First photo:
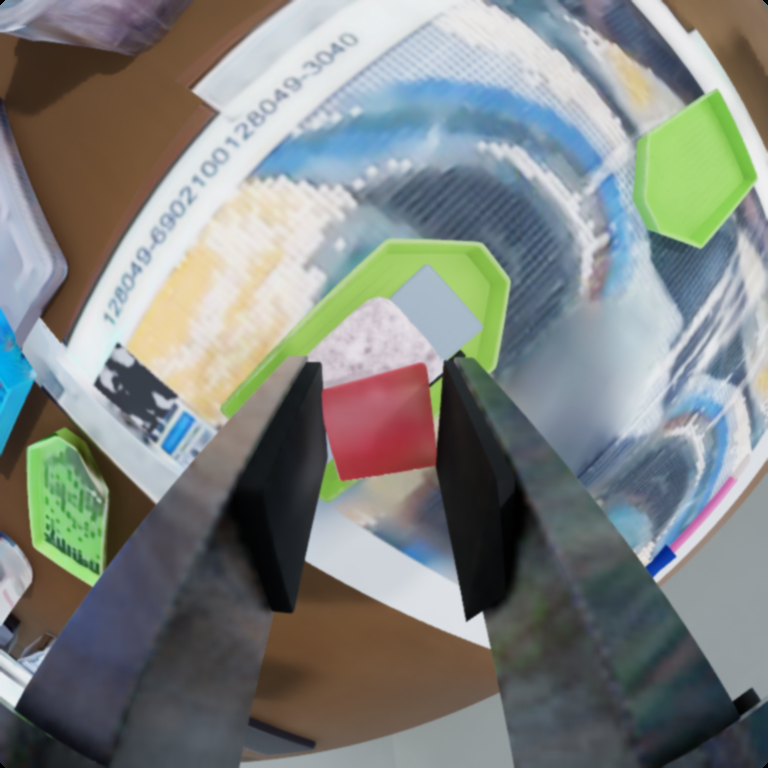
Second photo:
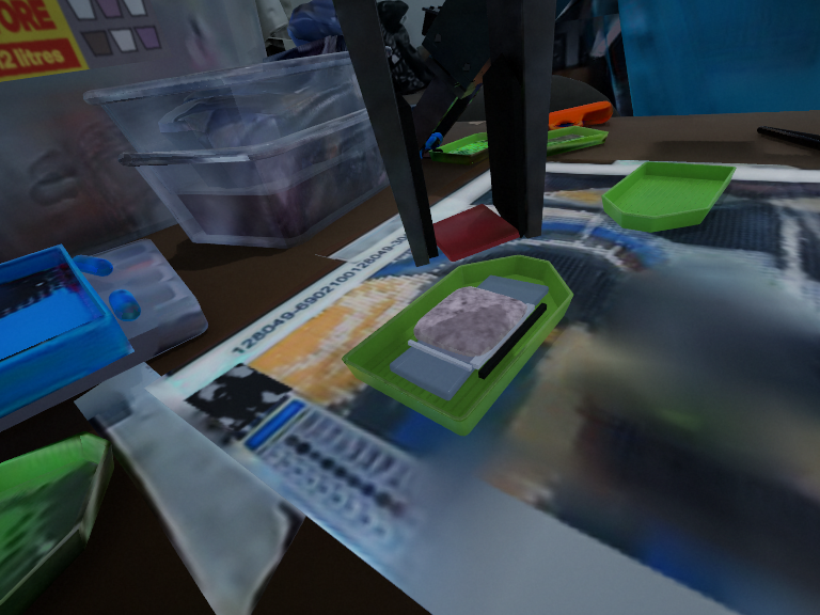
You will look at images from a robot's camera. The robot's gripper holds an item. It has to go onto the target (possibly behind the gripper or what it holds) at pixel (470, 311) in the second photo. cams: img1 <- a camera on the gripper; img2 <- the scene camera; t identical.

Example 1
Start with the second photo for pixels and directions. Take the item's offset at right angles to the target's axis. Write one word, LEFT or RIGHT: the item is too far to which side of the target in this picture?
RIGHT

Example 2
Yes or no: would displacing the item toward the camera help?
No

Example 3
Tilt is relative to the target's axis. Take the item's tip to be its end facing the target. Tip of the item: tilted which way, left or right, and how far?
3° to the right

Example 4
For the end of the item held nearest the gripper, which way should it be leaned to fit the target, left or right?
right

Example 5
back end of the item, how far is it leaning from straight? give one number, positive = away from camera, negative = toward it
-5°
